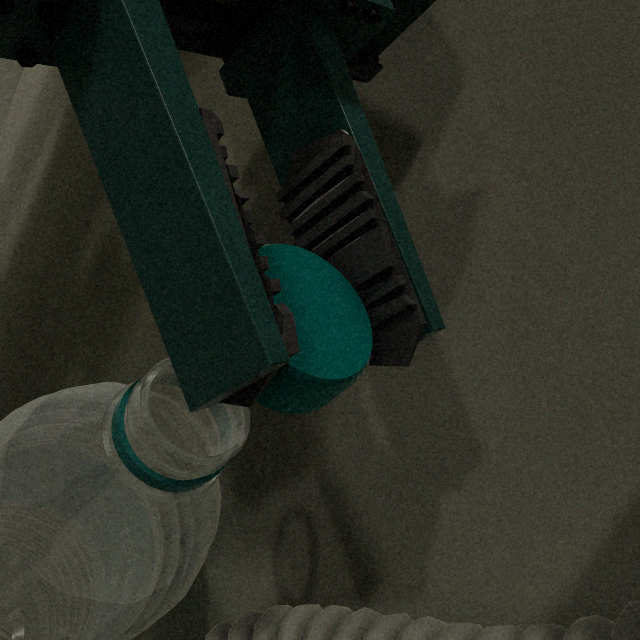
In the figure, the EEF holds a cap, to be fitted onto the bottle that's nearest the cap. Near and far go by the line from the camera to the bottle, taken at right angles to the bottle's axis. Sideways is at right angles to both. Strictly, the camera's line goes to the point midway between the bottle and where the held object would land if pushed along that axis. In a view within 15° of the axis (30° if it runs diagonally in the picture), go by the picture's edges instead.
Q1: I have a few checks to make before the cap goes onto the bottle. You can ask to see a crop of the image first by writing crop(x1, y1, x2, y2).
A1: crop(100, 240, 440, 580)
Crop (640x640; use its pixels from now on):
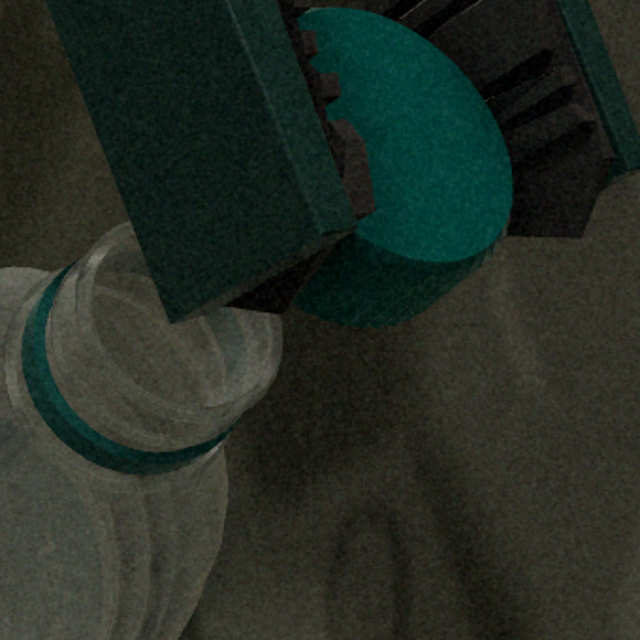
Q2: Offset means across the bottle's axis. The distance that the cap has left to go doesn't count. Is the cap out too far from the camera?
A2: No
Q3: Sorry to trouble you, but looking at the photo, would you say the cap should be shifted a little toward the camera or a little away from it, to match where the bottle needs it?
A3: away
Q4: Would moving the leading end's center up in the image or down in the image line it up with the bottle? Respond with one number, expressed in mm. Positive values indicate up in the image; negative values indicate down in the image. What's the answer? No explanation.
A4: 1.3
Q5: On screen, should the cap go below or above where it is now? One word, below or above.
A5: above
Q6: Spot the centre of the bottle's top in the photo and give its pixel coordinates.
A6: (187, 312)
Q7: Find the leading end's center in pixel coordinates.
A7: (331, 188)
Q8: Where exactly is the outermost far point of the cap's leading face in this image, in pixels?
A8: (401, 120)
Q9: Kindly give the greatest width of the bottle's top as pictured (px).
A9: 229 px
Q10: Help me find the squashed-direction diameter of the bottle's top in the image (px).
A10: 185 px
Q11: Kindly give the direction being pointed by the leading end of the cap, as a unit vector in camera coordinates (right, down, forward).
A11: [-0.57, 0.51, 0.64]
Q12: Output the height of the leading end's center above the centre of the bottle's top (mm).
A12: 33.3 mm
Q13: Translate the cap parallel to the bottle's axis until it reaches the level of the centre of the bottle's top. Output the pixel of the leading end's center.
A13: (188, 325)
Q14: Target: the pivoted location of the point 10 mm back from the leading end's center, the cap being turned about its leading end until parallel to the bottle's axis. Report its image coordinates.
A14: (384, 138)
